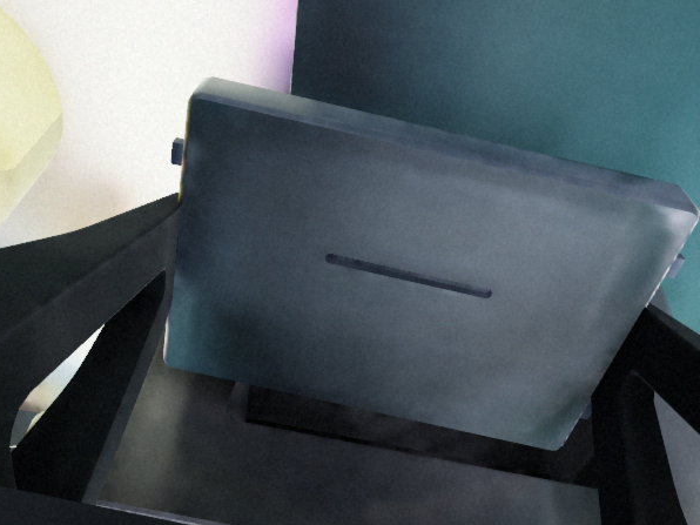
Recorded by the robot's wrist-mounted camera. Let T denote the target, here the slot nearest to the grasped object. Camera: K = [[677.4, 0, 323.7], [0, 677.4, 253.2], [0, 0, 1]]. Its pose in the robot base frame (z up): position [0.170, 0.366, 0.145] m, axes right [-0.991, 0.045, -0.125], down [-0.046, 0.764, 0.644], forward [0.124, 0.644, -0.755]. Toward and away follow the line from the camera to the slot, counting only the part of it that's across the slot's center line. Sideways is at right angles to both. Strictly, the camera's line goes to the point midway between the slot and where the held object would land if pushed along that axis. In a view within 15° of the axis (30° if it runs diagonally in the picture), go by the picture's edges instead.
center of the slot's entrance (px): [440, 413]
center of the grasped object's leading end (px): [364, 381]
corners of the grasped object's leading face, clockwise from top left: [185, 314], [543, 393], [558, 455], [162, 368]
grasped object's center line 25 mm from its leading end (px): [396, 284]
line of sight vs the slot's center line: 39°
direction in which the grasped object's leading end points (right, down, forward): [-0.20, 0.81, 0.55]
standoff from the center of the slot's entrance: 6.4 mm
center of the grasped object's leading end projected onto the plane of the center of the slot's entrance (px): [358, 400]
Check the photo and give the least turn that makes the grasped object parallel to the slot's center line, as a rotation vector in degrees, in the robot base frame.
[-7, 1, 3]
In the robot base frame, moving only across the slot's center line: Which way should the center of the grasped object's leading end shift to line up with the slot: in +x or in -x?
-x
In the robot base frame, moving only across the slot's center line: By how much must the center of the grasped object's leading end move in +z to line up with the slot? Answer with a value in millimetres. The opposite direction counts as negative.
-0.6
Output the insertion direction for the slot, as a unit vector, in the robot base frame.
[0.19, 0.98, 0.00]
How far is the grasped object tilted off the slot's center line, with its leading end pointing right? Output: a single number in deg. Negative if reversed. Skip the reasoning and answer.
-1
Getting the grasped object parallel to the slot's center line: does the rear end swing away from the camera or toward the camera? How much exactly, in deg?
8° toward
